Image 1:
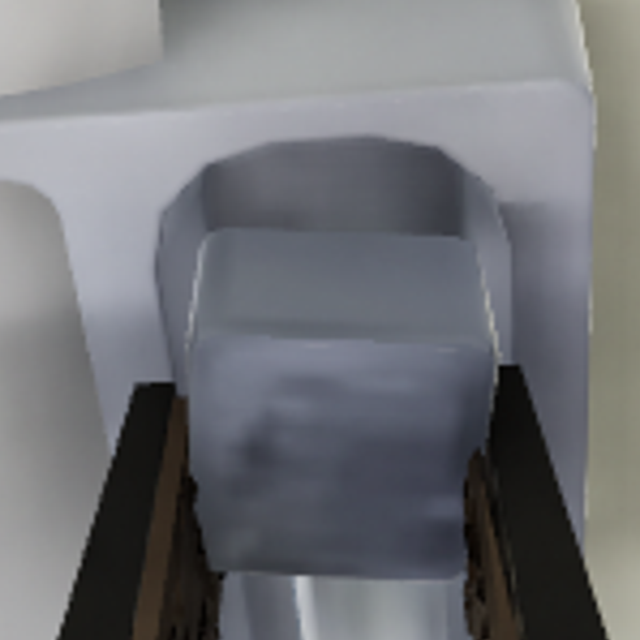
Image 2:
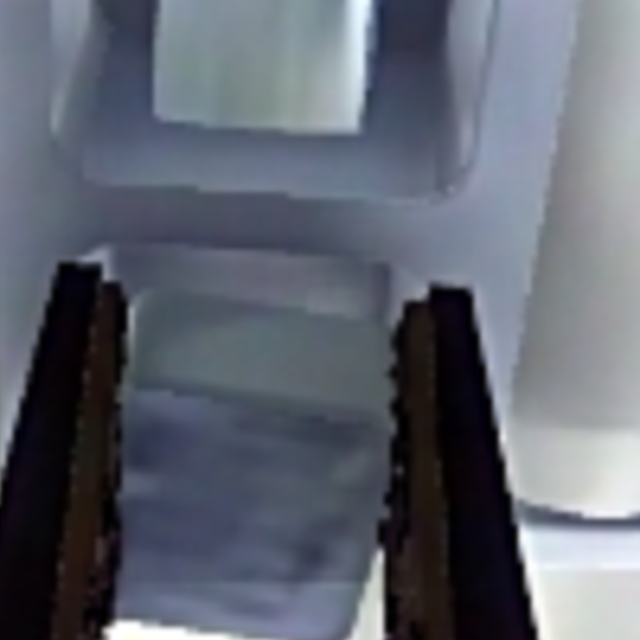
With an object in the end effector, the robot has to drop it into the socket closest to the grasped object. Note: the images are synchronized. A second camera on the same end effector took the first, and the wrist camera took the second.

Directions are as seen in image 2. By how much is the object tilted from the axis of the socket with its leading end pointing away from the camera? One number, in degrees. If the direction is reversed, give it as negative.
4
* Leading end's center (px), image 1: [332, 346]
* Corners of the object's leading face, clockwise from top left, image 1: [201, 218], [480, 228], [448, 460], [204, 449]
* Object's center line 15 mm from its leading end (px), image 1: [335, 452]
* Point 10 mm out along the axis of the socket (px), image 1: [338, 378]
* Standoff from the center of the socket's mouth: 4.5 mm
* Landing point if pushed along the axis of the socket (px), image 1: [332, 321]

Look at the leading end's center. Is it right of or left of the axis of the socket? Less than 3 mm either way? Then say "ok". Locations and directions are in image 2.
ok

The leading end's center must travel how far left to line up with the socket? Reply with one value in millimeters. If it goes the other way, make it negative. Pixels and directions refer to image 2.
0.5

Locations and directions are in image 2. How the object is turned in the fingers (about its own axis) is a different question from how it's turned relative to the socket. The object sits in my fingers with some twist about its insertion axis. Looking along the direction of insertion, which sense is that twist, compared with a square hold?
Clockwise

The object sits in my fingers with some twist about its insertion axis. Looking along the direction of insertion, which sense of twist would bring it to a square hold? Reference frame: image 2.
Counterclockwise

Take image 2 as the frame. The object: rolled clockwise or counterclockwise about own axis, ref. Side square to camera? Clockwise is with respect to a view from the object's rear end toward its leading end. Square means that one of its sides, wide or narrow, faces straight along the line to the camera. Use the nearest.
Clockwise
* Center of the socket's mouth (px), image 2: [243, 387]
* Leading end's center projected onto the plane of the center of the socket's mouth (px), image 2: [248, 386]
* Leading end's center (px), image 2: [246, 416]
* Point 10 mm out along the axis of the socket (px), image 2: [239, 454]
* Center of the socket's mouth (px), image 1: [336, 319]
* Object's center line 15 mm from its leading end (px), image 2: [242, 515]

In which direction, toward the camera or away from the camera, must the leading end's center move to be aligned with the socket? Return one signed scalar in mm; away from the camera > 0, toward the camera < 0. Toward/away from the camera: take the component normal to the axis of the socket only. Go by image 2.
0.1

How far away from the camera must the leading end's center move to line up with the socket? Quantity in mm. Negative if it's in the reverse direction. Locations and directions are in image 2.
0.1
